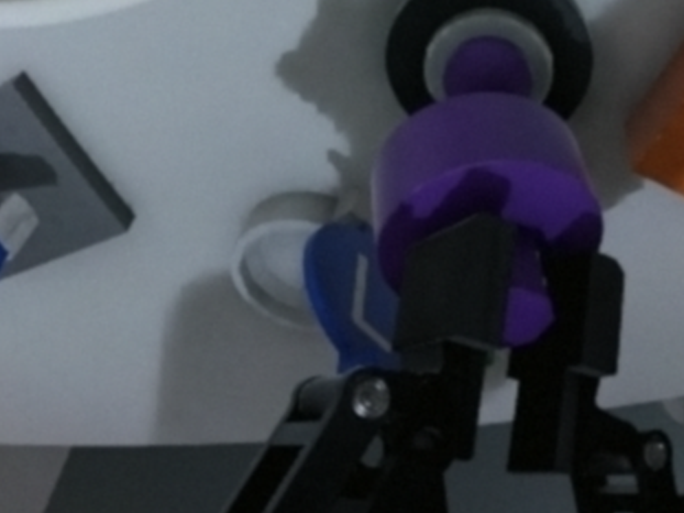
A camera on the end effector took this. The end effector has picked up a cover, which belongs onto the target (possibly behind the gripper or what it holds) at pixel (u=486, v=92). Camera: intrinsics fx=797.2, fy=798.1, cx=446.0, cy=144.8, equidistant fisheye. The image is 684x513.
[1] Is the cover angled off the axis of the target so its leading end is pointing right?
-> No
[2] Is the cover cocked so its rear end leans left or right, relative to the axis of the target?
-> Right
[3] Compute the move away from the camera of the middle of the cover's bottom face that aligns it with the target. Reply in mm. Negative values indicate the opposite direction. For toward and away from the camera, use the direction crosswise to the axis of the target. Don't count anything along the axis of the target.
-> +2.2
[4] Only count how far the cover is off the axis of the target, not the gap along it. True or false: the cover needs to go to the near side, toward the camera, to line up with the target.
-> False
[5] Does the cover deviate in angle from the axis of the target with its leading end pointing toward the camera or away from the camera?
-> Toward
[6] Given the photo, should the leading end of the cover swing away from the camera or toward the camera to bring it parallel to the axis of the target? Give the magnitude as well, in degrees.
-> Away, 4°
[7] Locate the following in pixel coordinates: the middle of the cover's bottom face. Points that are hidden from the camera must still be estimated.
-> (476, 177)
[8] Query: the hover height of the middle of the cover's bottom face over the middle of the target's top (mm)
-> 33.3 mm
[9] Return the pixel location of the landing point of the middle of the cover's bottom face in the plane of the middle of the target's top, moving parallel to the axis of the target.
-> (483, 83)
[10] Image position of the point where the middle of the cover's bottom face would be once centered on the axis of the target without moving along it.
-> (480, 187)
